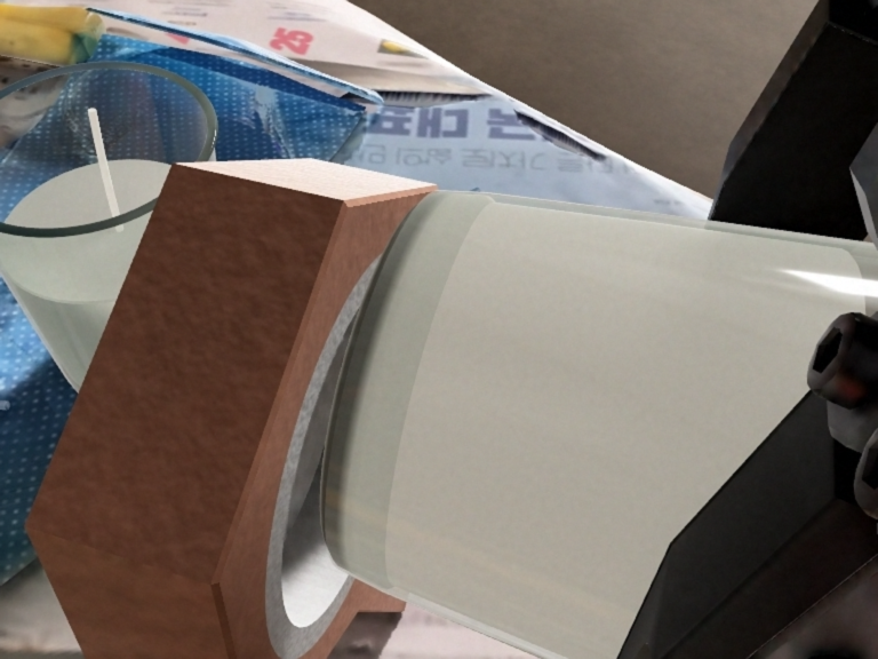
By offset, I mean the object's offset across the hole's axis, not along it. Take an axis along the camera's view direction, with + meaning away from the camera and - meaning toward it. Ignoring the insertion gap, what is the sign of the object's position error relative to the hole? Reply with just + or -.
-

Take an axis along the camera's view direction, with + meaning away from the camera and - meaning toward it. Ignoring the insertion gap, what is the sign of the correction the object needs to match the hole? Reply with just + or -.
+

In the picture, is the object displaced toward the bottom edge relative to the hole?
No
